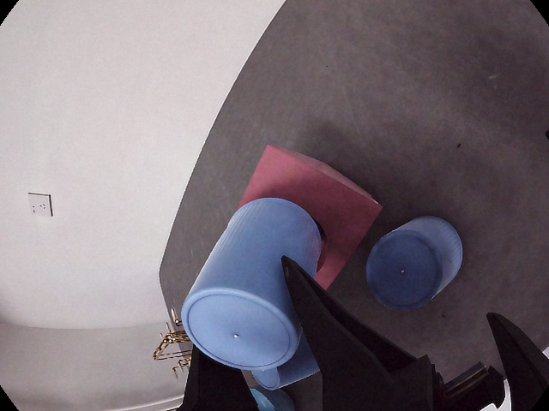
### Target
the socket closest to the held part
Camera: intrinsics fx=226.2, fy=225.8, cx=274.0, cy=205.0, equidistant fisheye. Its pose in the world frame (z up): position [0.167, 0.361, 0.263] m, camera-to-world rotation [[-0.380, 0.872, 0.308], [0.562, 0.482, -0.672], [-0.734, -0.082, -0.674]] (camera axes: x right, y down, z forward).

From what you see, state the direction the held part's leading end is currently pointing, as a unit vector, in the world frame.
[0.03, -0.68, -0.73]
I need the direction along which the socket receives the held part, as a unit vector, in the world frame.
[0.02, -0.67, -0.74]
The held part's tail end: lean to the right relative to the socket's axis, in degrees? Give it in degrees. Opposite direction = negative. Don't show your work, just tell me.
+1
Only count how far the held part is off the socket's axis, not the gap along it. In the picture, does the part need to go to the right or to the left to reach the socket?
It needs to go to the right.
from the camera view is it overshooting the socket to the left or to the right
to the left
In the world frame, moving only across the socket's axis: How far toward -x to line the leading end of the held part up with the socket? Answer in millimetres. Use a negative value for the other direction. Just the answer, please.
-12
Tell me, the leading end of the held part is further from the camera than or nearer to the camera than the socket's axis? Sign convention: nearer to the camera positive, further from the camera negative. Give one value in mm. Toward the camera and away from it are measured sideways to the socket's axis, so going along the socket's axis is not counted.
+13
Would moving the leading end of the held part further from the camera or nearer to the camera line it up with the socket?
Further
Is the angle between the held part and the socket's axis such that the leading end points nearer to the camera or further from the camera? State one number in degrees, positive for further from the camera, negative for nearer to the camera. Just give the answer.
+1
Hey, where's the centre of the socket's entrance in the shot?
(284, 248)
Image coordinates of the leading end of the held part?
(272, 244)
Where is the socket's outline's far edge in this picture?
(272, 281)
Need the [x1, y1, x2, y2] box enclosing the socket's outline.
[243, 207, 328, 284]
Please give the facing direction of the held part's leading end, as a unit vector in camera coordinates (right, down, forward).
[0.15, -0.24, 0.96]
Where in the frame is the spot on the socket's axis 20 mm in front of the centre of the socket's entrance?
(282, 257)
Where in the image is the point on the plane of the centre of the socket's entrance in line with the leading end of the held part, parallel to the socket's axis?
(277, 233)
